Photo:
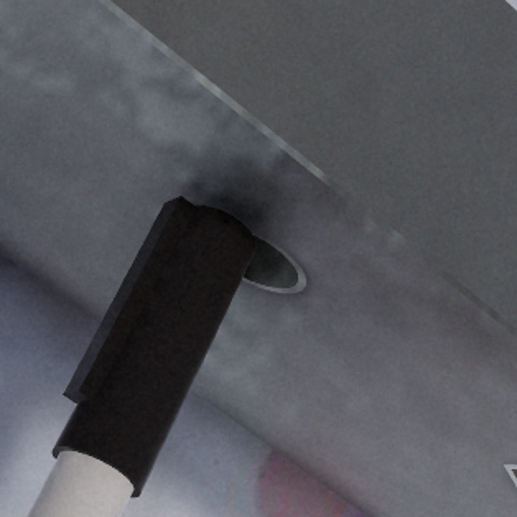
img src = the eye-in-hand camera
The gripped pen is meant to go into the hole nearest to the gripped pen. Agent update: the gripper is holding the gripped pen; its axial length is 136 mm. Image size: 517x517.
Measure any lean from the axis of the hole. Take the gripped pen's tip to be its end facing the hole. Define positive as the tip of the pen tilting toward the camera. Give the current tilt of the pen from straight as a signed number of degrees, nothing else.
-5
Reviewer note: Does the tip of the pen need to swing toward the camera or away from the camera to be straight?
The tip needs to swing 5° toward the camera.
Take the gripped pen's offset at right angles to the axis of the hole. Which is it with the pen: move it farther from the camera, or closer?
Move it farther from the camera, 9 mm.
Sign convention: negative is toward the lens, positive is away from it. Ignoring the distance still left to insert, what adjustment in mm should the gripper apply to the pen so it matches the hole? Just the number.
9
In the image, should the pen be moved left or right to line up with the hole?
Right
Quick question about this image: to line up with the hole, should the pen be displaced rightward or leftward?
It should be displaced rightward.
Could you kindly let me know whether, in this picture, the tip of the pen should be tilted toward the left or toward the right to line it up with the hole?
The tip should be tilted toward the right.
